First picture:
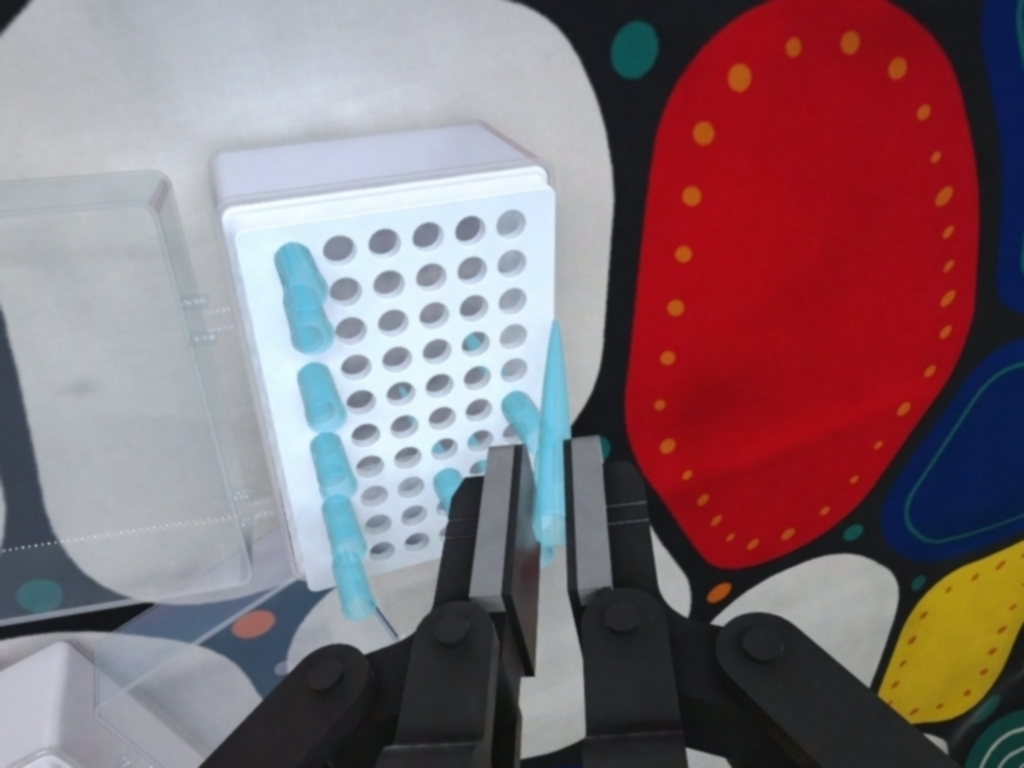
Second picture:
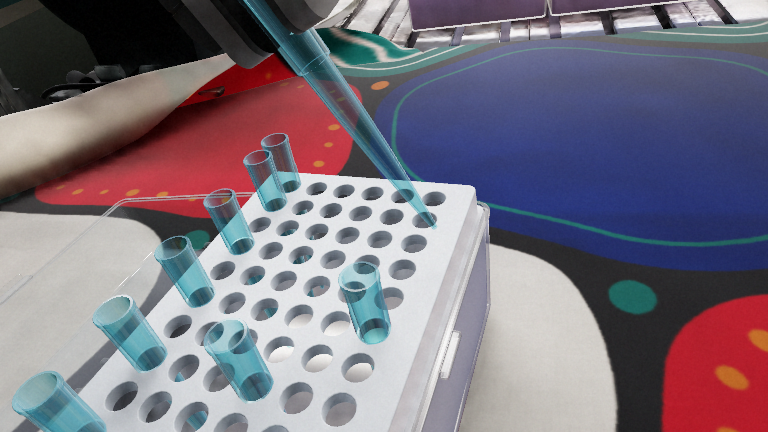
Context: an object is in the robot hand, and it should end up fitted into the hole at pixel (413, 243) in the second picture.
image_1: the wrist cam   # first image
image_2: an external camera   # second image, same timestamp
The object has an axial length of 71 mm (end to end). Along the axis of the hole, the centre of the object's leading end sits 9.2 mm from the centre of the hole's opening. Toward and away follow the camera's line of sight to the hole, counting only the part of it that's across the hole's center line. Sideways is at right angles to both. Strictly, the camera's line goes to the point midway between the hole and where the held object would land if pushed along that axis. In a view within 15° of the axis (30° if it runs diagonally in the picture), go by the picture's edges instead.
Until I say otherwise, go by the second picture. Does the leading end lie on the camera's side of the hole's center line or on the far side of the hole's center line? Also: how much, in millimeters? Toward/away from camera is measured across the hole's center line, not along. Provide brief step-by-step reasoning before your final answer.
The second picture: leading end at (435, 227), hole at (413, 243)
The first picture: leading end at (555, 321), hole at (512, 302)
Let g be the gap along the axis, d the offset away from the second picture's camera, and s the offset to the right in the second picture
s ≈ 6.5 mm
In the second picture it looks 3.1 mm out along the axis: 0.75 g + 0.66 d - 0.02 s = 3.1
In the first picture it looks 10.7 mm out along the axis: 0.54 g - 0.82 d + 0.17 s = 10.7
Solving: g = 9.2 mm, d = -5.6 mm
Final answer: Camera's side, 5.6 mm

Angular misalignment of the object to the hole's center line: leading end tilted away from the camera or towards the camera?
Towards

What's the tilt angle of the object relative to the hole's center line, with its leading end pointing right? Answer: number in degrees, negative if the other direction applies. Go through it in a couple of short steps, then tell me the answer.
Leading end at (435, 227)
50 mm back along its center line: (319, 72)
If it were straight, that would be at (409, 41)
The difference has a component of 95.1 px left
At about 4.77 px/mm, that's 95.1 / 4.77 = 19.9 mm
Its back end leans asin(19.9 / 50) = 23° that way, so its leading end points right
Final answer: +23

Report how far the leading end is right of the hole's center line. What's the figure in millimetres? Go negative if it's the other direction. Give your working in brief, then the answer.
Leading end at (435, 227), hole at (413, 243)
Gap along the axis ≈ 9.2 mm
Pushed straight in, it lands at (438, 253)
Its miss has a component of 23.2 px right
Scale that way ≈ 3.58 px/mm
Offset = 23.2 / 3.58 = 6.5 mm
Final answer: +6.5
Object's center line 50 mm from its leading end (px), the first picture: (554, 453)
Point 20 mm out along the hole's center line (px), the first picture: (542, 336)
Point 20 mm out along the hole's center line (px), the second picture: (403, 186)
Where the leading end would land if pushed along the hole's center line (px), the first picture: (541, 305)

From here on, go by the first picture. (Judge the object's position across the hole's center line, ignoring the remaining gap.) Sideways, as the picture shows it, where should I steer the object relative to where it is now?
Further left
